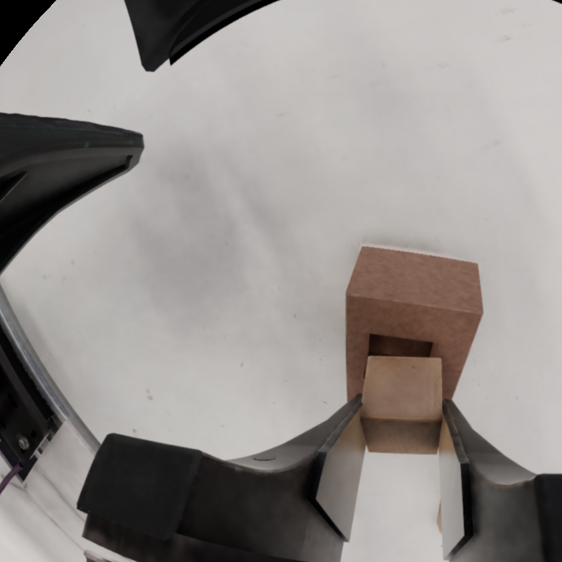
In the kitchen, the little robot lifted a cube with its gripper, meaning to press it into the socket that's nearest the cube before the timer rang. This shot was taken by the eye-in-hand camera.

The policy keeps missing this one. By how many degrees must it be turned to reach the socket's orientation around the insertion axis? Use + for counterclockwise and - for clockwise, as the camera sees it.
-7.2°
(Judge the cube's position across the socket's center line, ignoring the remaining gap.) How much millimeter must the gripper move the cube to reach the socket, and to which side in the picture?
4 mm to the left
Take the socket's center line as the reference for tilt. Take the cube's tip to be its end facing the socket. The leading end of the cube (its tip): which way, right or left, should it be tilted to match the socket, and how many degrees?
Right, 2.0°
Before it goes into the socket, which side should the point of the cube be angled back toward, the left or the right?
It should be angled back toward the right.
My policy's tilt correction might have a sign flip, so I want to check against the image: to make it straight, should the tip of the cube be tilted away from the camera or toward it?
The tip should be tilted away from the camera.
